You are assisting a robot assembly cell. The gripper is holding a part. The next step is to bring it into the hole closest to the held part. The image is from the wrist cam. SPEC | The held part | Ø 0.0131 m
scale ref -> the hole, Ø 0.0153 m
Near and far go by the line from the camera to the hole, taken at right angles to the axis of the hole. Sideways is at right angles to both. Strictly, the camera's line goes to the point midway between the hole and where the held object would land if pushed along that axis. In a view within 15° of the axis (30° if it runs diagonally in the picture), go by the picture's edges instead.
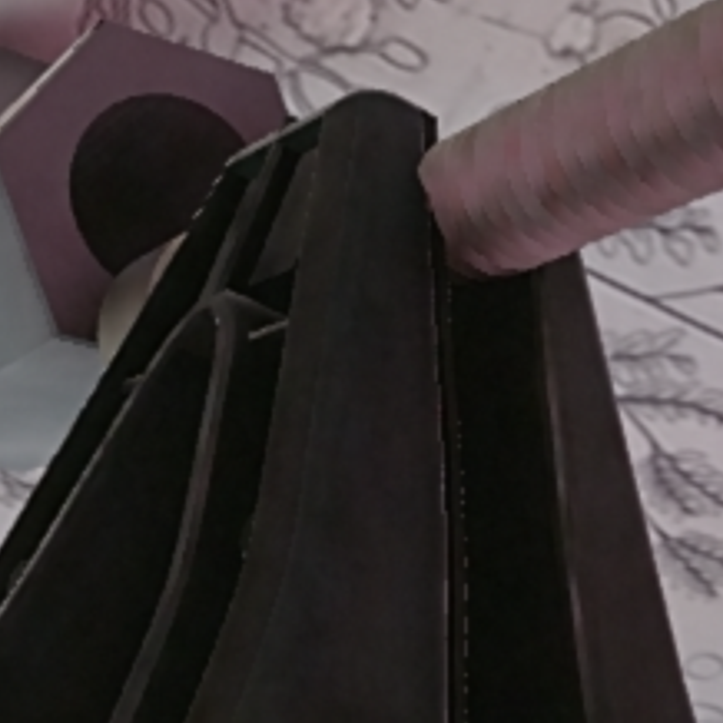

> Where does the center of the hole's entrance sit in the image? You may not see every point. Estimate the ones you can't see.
(171, 197)
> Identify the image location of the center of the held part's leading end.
(179, 346)
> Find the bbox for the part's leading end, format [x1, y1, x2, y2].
[93, 254, 260, 440]
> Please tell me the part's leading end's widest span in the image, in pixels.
191 px
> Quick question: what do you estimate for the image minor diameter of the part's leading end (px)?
160 px
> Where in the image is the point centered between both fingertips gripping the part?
(398, 177)
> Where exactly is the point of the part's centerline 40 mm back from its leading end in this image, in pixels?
(565, 166)
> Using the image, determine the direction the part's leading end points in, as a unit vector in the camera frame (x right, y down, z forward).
[-0.54, 0.24, 0.81]
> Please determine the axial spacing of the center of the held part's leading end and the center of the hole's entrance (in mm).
1 mm
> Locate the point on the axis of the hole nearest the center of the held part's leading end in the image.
(178, 192)
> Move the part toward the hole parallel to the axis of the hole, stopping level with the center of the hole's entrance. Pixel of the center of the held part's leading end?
(172, 349)
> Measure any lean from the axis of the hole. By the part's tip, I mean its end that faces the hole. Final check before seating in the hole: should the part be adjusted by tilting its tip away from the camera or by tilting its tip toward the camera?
It should be adjusted by tilting its tip 5.5° away from the camera.
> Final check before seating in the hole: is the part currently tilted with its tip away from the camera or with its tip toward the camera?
It is tilted with its tip 5.5° toward the camera.
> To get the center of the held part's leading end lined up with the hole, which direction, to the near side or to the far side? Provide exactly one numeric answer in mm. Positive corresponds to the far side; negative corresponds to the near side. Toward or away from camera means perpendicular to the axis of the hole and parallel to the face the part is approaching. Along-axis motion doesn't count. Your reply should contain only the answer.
6
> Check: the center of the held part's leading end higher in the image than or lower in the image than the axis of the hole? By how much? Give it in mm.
lower, 9 mm
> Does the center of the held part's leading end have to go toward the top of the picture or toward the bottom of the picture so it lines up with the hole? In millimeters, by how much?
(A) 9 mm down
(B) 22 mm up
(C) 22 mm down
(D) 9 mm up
D
